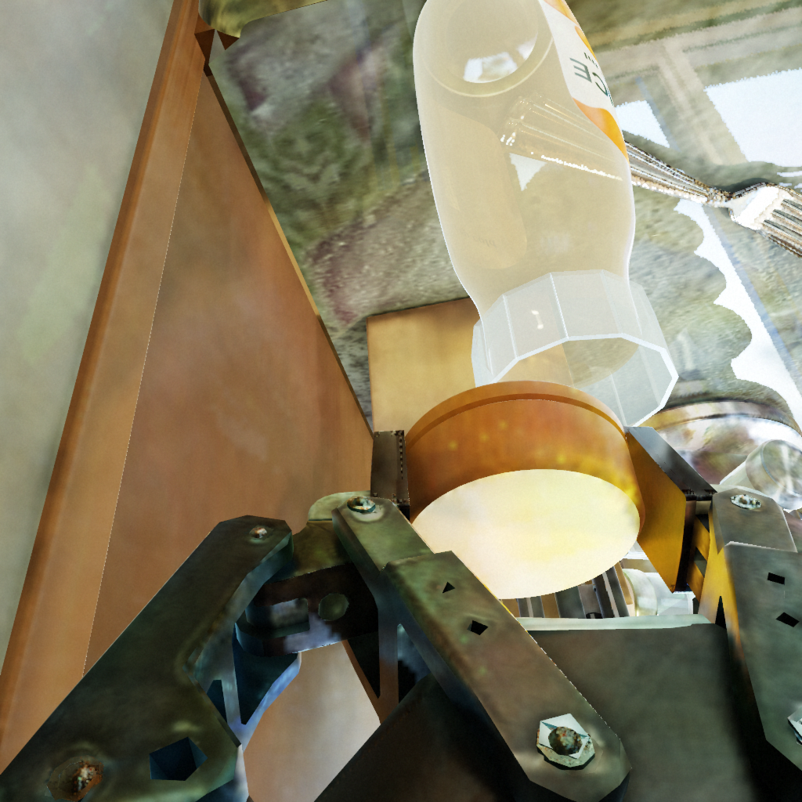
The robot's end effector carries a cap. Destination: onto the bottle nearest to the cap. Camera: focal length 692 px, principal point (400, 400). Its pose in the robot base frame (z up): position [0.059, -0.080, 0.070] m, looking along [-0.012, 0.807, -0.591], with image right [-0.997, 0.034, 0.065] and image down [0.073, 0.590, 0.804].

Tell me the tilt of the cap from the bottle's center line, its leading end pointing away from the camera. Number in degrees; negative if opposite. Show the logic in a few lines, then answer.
Leading end at (509, 458)
20 mm back along its center line: (521, 526)
If it were straight, that would be at (523, 534)
The difference has a component of 6.8 px nearer to the camera
At about 1.94 px/mm, that's 6.8 / 1.94 = 3.5 mm
Its back end leans asin(3.5 / 20) = 10° that way, so its leading end points further from the camera
=> 10

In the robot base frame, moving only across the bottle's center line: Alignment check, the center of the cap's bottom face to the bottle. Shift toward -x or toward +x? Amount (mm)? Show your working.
Move to the right ≈ 18.7 mm, along [-0.97, -0.25, 0.00]
Move further from the camera ≈ -0.4 mm, along [-0.25, 0.97, 0.00]
x: 18.7 × -0.97 + -0.4 × -0.25 = -18.0 mm
=> -x, 18.0 mm

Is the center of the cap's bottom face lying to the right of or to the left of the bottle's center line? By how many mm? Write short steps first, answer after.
Leading end at (509, 458), bottle at (576, 398)
Gap along the axis ≈ 12.4 mm
Pushed straight on, it lands at (501, 415)
Its miss has a component of 76.9 px to the left
Scale that way ≈ 4.1 px/mm
Offset = 76.9 / 4.1 = 18.8 mm
=> left, 18.8 mm

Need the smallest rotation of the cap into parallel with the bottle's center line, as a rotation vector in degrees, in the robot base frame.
[-10, -2, 0]

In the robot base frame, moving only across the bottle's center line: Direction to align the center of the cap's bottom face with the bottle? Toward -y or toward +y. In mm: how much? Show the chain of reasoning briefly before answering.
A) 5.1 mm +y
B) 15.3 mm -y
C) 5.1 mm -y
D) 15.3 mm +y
Move to the right ≈ 18.7 mm, along [-0.97, -0.25, 0.00]
Move further from the camera ≈ -0.4 mm, along [-0.25, 0.97, 0.00]
y: 18.7 × -0.25 + -0.4 × 0.97 = -5.1 mm
=> C

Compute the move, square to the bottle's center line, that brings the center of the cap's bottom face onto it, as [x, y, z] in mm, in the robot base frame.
[-18.1, -5.0, 0.0]

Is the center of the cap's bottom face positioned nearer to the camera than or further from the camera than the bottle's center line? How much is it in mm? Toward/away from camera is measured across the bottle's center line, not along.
further, 0.4 mm

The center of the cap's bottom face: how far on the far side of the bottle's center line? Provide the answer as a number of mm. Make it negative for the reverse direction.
0.4

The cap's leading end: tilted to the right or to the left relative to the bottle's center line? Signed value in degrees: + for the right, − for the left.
0

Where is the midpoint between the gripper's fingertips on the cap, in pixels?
(506, 458)

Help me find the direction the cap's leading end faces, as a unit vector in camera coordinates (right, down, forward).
[-0.02, -0.70, 0.72]

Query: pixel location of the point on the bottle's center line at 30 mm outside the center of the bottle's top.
(606, 508)

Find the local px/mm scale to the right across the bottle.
4.2

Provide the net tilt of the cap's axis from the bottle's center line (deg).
10°
